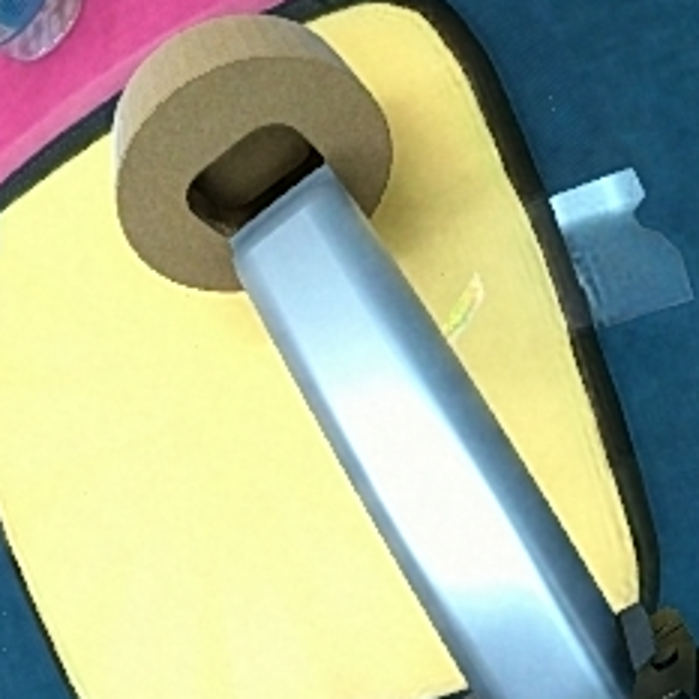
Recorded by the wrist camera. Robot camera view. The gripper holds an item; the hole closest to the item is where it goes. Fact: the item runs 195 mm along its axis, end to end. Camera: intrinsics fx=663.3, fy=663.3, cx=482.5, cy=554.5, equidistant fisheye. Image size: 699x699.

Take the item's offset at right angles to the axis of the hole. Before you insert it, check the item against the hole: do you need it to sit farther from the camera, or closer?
Closer

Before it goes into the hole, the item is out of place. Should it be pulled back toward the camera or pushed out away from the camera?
Pulled back

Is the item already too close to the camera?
No

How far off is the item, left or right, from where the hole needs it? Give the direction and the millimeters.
3.0 mm right

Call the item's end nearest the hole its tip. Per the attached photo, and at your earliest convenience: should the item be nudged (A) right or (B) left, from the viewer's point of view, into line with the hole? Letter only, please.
B

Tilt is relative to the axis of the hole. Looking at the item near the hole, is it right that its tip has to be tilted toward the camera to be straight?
No

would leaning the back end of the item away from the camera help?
no

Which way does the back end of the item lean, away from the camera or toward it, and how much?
Away from the camera, 17 degrees.

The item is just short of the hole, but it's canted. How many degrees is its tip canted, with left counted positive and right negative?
+6°

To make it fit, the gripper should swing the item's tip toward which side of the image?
Right
